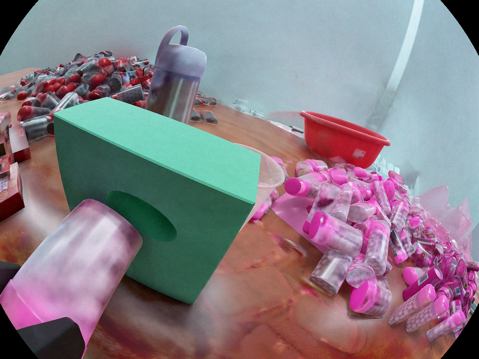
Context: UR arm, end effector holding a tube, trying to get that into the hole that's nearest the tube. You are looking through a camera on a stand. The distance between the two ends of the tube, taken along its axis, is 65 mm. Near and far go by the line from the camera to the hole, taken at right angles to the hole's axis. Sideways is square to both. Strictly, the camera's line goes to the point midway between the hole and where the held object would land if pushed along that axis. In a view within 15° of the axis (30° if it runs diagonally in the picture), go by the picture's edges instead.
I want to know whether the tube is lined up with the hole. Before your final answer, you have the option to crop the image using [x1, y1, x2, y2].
[30, 140, 200, 310]
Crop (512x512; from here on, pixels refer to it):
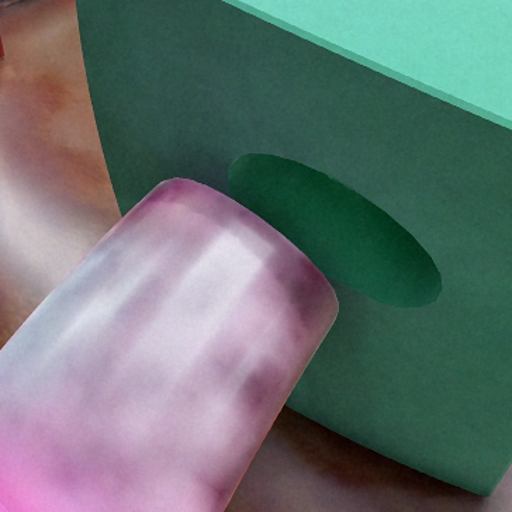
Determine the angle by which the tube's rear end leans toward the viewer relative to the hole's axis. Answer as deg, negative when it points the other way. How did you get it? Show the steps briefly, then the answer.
Leading end at (242, 242)
30 mm back along its center line: (118, 400)
If it were straight, that would be at (116, 397)
The difference has a component of 1.0 px away from the viewer
At about 1.01 px/mm, that's 1.0 / 1.01 = 1.0 mm
Its rear end leans asin(1.0 / 30) = 2° that way, so its leading end points toward the viewer
Answer: -2
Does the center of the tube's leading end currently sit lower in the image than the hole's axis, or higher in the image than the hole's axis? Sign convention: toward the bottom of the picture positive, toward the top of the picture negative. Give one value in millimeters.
-7.7
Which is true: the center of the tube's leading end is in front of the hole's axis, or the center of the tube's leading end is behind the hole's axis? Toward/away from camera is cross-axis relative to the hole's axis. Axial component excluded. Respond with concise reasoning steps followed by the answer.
Leading end at (242, 242), hole at (325, 229)
Gap along the axis ≈ 5.0 mm
Pushed straight in, it lands at (261, 221)
Its miss has a component of 38.8 px away from the viewer
Scale that way ≈ 3.52 px/mm
Offset = 38.8 / 3.52 = 11.0 mm
Answer: behind
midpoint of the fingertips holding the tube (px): (46, 489)
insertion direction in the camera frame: [0.14, -0.49, 0.86]
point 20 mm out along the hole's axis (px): (243, 336)
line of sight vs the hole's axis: 56°
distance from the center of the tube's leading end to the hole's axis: 13.5 mm
